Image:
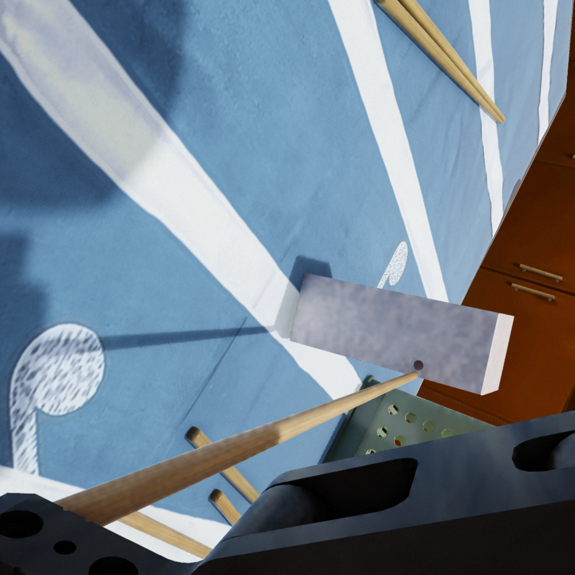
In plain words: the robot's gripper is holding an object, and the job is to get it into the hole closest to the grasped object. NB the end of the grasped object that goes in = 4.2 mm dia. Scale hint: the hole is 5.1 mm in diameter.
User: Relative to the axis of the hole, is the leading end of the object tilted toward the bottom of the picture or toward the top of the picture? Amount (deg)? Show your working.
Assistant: Leading end at (415, 374)
50 mm back along its center line: (379, 389)
If it were straight, that would be at (377, 379)
The difference has a component of 9.8 px toward the bottom of the picture
At about 2.35 px/mm, that's 9.8 / 2.35 = 4.2 mm
Its back end leans asin(4.2 / 50) = 5° that way, so its leading end points toward the top of the picture
Final answer: Up, 5°

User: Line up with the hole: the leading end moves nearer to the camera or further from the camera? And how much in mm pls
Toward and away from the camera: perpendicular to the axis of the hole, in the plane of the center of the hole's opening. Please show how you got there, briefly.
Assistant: Leading end at (415, 374), hole at (418, 365)
Gap along the axis ≈ 1.2 mm
Pushed straight in, it lands at (416, 374)
Its miss has a component of 3.5 px further from the camera
Scale that way ≈ 1.9 px/mm
Offset = 3.5 / 1.9 = 1.8 mm
Final answer: Nearer, 1.8 mm

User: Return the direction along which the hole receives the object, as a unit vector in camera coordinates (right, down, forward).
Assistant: [0.51, 0.08, 0.85]

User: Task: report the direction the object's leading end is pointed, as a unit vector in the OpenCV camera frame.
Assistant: [0.50, 0.00, 0.86]

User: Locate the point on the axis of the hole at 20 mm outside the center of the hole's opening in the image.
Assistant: (405, 366)

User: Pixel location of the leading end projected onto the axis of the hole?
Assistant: (417, 365)
